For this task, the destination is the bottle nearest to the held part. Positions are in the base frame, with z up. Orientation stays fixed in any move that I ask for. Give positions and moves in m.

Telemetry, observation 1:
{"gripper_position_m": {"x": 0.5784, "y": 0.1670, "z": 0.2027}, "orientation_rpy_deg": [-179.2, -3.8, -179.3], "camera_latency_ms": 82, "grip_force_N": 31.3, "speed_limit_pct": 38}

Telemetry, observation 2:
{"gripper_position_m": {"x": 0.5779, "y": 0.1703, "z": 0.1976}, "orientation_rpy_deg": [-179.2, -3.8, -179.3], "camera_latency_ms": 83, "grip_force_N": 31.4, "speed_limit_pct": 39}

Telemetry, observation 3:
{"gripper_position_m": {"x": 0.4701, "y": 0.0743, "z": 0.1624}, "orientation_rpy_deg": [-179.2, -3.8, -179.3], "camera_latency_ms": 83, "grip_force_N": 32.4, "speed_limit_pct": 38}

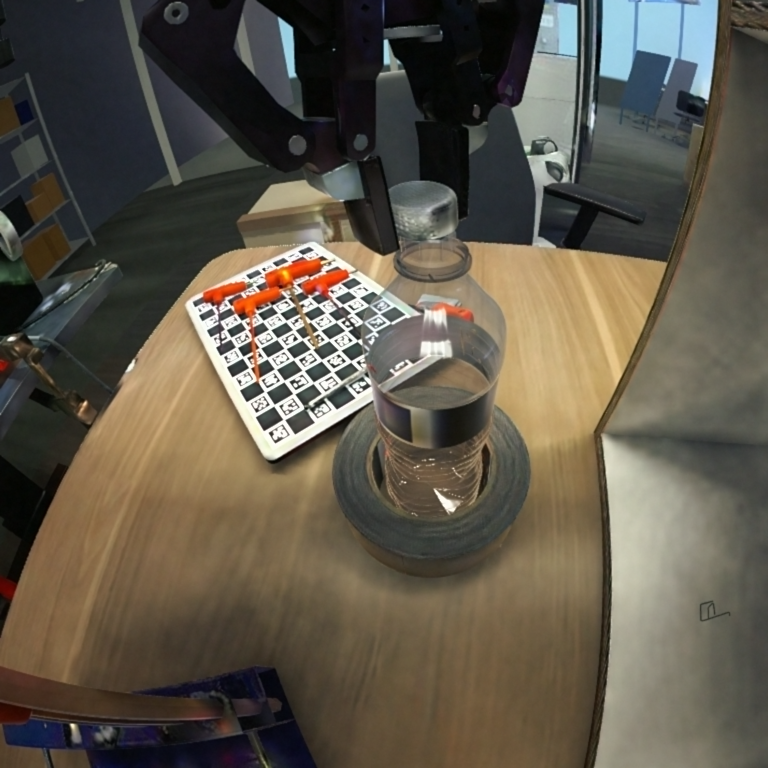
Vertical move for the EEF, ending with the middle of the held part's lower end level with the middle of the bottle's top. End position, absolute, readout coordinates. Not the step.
{"x": 0.4701, "y": 0.0743, "z": 0.1601}

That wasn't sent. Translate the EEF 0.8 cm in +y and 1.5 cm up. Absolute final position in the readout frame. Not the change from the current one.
{"x": 0.4701, "y": 0.0823, "z": 0.1774}
